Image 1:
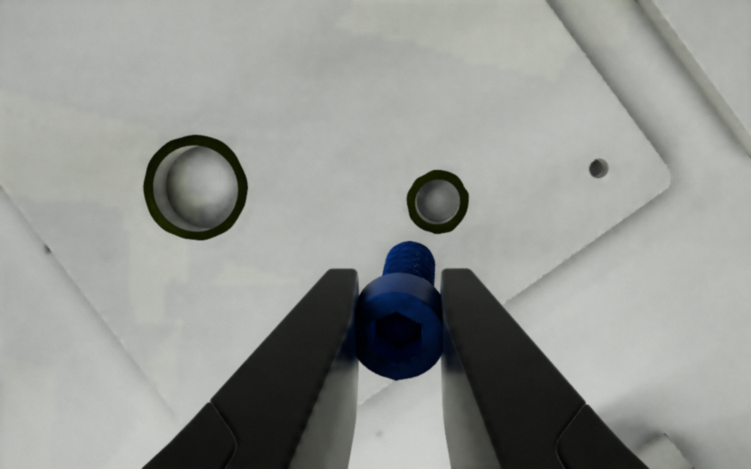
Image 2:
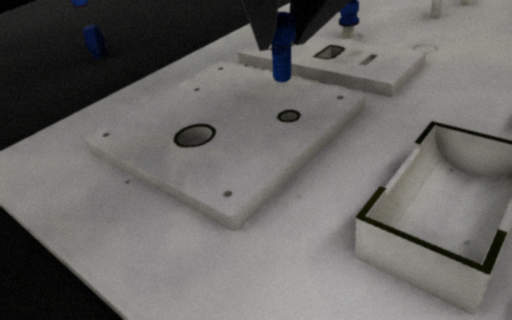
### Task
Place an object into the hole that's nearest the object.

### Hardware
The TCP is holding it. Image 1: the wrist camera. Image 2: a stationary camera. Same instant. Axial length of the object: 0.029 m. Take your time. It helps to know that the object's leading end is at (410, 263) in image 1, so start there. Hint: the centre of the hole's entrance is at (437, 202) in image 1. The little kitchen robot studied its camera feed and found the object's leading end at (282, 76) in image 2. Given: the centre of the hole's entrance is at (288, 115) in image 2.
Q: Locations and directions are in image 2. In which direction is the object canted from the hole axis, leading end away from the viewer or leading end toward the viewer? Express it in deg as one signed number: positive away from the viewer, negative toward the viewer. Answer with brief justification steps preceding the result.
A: If it were straight, the object would be seen about 65° from end-on
It's seen about 53° from end-on
Its back end leans 65 - 53 = 12° toward the viewer, so its leading end points away from the viewer
Answer: 12
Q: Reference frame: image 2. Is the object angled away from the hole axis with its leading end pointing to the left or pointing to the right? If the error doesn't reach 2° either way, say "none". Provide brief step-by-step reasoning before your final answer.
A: Leading end at (282, 76)
20 mm back along its center line: (280, 38)
If it were straight, that would be at (278, 34)
The difference has a component of 2.1 px to the right
At about 2.36 px/mm, that's 2.1 / 2.36 = 0.9 mm
Its back end leans asin(0.9 / 20) = 3° that way, so its leading end points to the left
Answer: Left
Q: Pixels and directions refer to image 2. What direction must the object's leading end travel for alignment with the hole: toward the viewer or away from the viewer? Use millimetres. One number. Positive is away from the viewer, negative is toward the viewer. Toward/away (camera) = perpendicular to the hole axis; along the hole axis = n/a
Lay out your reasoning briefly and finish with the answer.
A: Leading end at (282, 76), hole at (288, 115)
Gap along the axis ≈ 26.5 mm
Pushed straight in, it lands at (286, 125)
Its miss has a component of 9.5 px toward the viewer
Scale that way ≈ 1.03 px/mm
Offset = 9.5 / 1.03 = 9.2 mm
Answer: 9.2
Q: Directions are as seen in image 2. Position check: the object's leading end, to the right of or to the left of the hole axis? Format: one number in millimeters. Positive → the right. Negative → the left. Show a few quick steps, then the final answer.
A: Leading end at (282, 76), hole at (288, 115)
Gap along the axis ≈ 26.5 mm
Pushed straight in, it lands at (286, 125)
Its miss has a component of 3.3 px to the left
Scale that way ≈ 1.97 px/mm
Offset = 3.3 / 1.97 = 1.7 mm
Answer: -1.7
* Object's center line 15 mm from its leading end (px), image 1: (404, 298)
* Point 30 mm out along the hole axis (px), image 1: (434, 214)
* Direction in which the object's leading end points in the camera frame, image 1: [0.10, -0.32, 0.94]
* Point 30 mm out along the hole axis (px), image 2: (284, 61)
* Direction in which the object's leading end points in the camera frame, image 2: [0.08, 0.65, 0.75]
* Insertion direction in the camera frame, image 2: [0.12, 0.79, 0.60]
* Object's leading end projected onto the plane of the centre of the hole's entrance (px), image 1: (417, 244)
